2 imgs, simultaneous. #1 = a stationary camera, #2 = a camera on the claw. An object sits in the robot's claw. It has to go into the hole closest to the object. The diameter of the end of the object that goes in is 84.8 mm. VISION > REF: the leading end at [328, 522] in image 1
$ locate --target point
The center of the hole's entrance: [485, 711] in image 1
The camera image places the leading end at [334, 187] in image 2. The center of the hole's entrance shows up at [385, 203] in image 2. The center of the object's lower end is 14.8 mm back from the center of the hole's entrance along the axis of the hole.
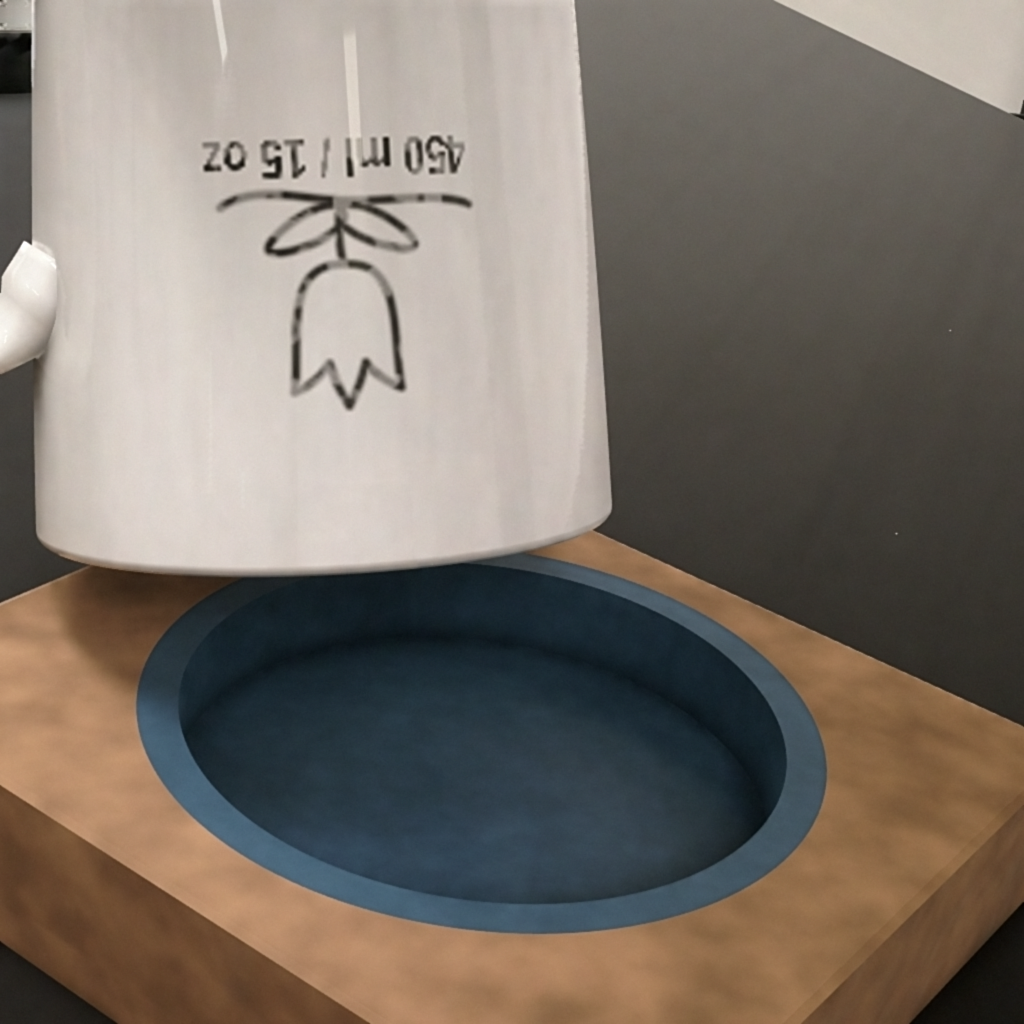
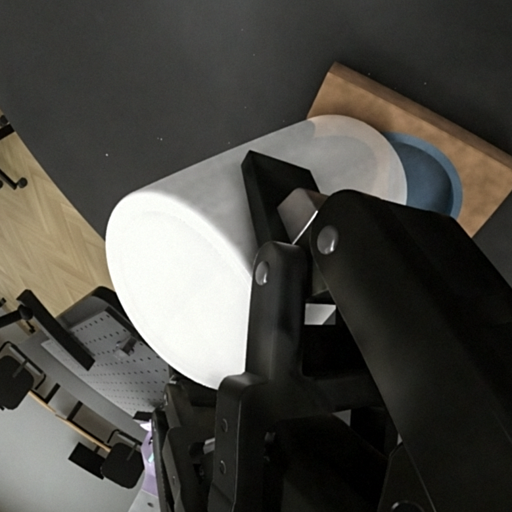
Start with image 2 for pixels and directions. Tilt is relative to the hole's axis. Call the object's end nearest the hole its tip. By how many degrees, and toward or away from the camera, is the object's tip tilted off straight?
14 degrees, away from the camera.
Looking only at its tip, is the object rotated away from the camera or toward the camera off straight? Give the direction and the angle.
Away from the camera, 14°
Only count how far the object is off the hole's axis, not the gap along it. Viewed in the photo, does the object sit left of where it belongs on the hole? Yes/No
Yes
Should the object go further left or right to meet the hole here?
right
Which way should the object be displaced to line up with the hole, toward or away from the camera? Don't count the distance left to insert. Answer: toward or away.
away
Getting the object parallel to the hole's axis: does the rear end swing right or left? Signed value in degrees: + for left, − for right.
-13
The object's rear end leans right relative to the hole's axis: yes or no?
No
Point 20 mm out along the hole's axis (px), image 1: [502, 590]
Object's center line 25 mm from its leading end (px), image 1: [320, 355]
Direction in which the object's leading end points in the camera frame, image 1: [0.03, 0.98, 0.17]
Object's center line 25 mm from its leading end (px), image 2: [317, 201]
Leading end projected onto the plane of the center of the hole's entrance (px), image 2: [338, 174]
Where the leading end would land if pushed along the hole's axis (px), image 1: [319, 607]
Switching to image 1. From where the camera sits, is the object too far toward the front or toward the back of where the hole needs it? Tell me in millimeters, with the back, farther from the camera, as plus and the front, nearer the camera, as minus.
+24 mm
